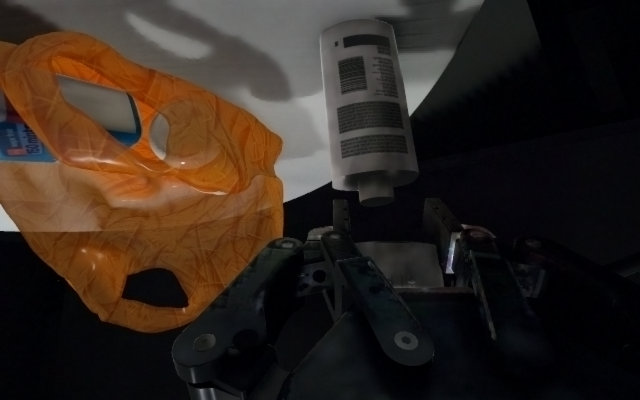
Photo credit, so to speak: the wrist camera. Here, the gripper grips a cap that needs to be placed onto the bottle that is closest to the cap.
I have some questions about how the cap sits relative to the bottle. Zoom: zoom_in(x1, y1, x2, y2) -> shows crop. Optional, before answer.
zoom_in(330, 170, 460, 300)
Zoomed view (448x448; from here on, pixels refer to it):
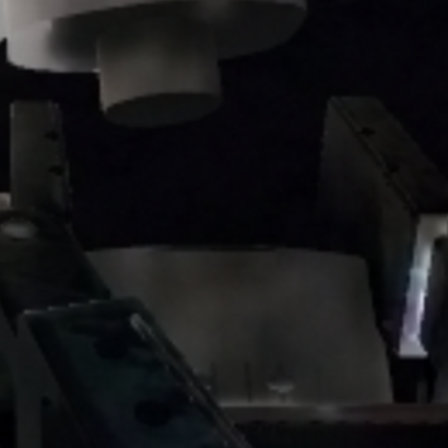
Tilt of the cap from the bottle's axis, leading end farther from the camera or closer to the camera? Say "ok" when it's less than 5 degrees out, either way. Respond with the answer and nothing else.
Farther
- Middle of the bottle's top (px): (163, 110)
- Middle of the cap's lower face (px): (203, 274)
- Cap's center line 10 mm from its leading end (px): (208, 344)
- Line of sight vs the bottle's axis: 74.1 degrees
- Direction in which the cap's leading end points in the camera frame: [0.02, -0.91, 0.42]
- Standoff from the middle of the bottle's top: 25.3 mm
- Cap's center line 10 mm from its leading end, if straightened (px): (212, 345)
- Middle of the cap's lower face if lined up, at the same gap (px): (184, 276)
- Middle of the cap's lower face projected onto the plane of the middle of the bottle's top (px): (180, 108)
